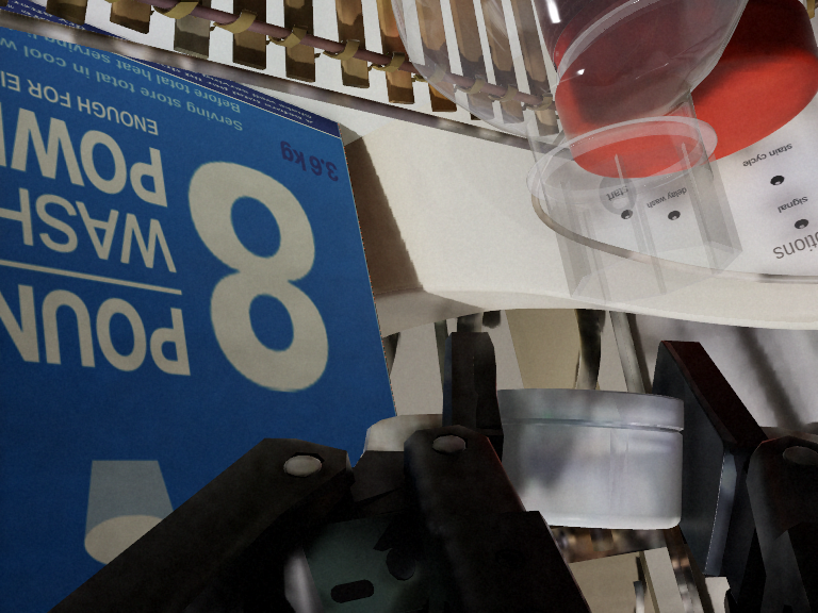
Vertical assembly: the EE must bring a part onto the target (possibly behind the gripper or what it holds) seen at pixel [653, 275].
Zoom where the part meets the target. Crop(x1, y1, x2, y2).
crop(318, 113, 818, 613)
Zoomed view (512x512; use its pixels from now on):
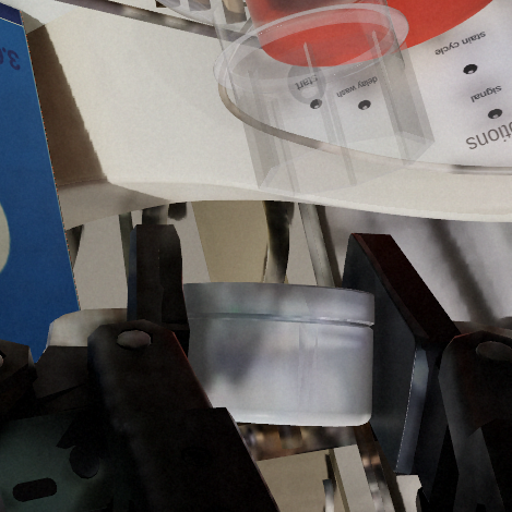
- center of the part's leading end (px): (270, 291)
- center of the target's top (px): (343, 166)
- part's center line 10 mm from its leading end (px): (269, 356)
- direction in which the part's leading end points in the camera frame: [0.05, -0.99, 0.16]
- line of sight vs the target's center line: 74°
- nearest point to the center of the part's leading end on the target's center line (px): (369, 262)
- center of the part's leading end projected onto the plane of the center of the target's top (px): (249, 199)
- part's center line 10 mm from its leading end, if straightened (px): (285, 354)

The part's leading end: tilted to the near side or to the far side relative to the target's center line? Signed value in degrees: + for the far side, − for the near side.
-4

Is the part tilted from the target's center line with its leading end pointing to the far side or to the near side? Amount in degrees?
near side, 4°

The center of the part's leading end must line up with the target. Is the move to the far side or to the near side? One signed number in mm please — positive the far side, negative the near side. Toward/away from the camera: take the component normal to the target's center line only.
-5.9

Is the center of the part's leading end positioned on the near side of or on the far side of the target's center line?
far side

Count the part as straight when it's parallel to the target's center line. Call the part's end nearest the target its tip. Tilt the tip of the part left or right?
Left

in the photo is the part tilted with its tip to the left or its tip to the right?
right
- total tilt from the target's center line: 15°
